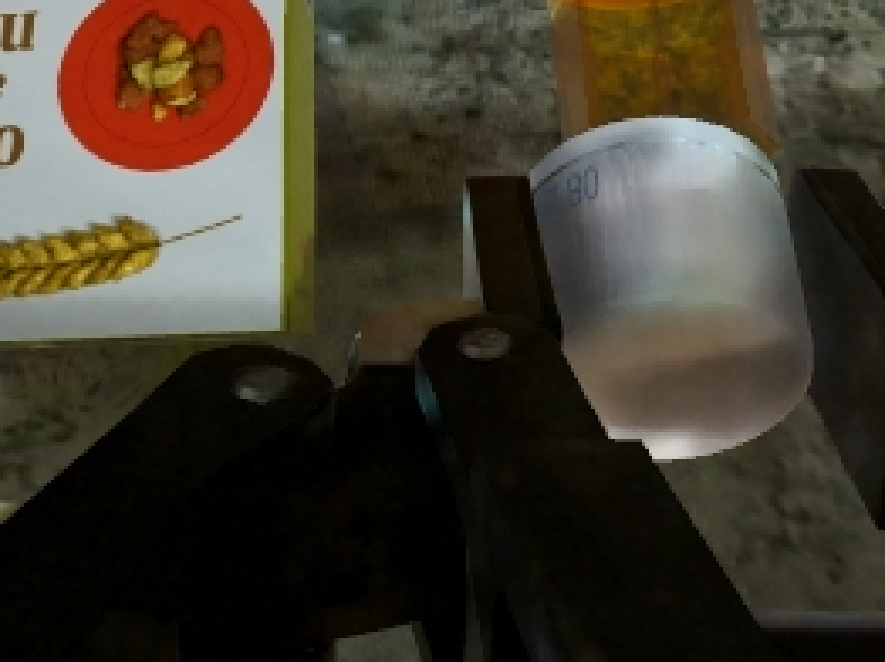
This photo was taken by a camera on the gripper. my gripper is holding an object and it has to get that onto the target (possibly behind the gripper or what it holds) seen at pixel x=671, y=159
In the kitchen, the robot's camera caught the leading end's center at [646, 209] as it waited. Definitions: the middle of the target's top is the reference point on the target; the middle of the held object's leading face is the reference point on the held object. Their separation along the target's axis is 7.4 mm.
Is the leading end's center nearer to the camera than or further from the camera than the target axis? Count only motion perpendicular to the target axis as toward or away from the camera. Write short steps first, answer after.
Leading end at [646, 209], target at [671, 159]
Gap along the axis ≈ 7.4 mm
Pushed straight on, it lands at [638, 151]
Its miss has a component of 12.0 px nearer to the camera
Scale that way ≈ 3.39 px/mm
Offset = 12.0 / 3.39 = 3.5 mm
So: nearer
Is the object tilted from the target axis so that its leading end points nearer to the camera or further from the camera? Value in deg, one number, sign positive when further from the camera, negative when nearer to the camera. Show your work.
If it were straight, the object would be seen about 68° from end-on
It's seen about 49° from end-on
Its tail end leans 68 - 49 = 19° nearer to the camera, so its leading end points further from the camera
So: +19
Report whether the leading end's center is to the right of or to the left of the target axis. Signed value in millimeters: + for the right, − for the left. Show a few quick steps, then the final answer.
Leading end at [646, 209], target at [671, 159]
Gap along the axis ≈ 7.4 mm
Pushed straight on, it lands at [638, 151]
Its miss has a component of 31.8 px to the left
Scale that way ≈ 8.46 px/mm
Offset = 31.8 / 8.46 = 3.8 mm
So: -3.8
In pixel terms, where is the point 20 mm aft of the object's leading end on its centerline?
[668, 352]
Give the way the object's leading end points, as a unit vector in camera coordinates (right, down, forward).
[0.02, -0.65, 0.76]
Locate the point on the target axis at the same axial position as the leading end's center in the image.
[680, 216]
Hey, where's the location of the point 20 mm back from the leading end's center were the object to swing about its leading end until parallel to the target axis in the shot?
[671, 379]
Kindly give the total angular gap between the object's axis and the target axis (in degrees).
19°
